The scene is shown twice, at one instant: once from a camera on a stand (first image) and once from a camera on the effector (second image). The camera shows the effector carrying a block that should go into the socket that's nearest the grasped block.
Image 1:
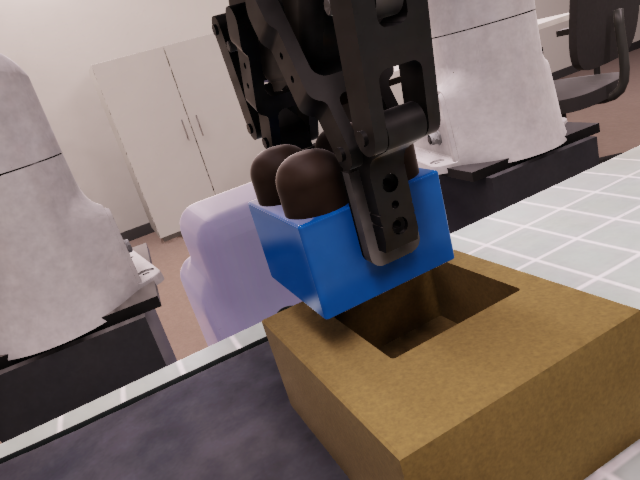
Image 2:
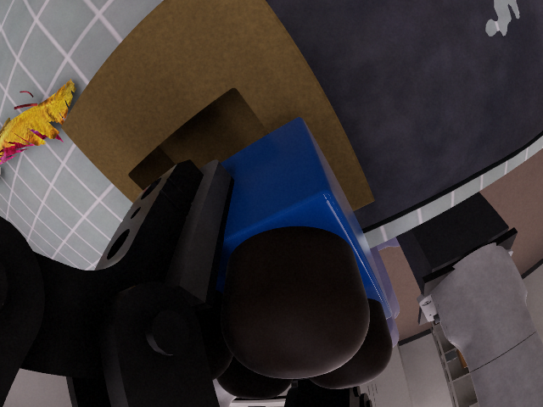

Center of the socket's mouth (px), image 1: (412, 298)
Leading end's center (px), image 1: (356, 268)
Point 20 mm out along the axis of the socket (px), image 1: (402, 257)
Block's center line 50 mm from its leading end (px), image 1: (328, 160)
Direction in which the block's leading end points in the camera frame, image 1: [0.26, 0.91, 0.34]
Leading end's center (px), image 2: (268, 223)
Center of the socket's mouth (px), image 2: (219, 189)
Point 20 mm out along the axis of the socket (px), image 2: (212, 220)
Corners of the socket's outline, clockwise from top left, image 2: (127, 174), (234, 86), (317, 205), (214, 253)
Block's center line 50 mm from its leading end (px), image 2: (268, 355)
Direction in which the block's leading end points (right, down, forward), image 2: [-0.01, -0.62, 0.79]
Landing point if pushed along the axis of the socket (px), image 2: (267, 195)
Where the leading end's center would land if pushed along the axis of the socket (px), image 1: (366, 303)
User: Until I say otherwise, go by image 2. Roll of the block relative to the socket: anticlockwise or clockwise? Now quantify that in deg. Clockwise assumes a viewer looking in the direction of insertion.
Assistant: 0°
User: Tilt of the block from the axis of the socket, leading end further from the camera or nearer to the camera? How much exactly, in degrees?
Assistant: Further, 1°
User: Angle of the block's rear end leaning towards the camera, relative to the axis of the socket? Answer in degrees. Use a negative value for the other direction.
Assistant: +1
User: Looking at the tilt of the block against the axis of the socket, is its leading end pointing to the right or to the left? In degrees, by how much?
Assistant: Right, 1°
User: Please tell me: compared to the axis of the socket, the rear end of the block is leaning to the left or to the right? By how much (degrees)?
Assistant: Left, 1°
